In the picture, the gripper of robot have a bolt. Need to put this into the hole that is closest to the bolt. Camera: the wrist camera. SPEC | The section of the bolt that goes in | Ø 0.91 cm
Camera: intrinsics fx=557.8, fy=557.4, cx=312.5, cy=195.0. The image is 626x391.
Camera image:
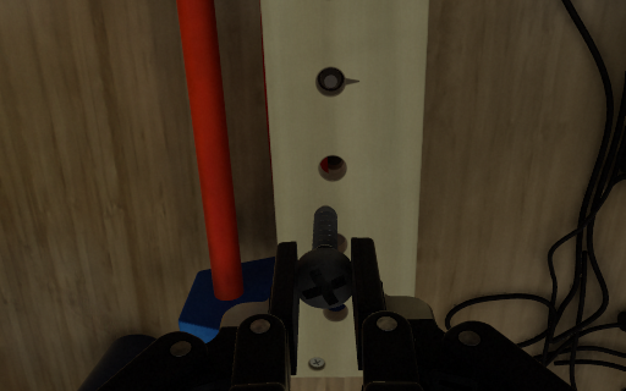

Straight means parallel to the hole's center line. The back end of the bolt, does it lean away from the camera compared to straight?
Yes
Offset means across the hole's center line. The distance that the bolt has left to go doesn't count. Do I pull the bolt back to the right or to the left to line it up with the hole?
right
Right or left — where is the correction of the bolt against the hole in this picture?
Right
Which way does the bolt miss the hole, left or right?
left
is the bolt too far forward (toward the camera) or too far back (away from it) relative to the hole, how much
too far back, 2 mm
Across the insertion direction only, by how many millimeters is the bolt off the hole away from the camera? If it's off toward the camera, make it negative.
+2 mm
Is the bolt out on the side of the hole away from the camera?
Yes
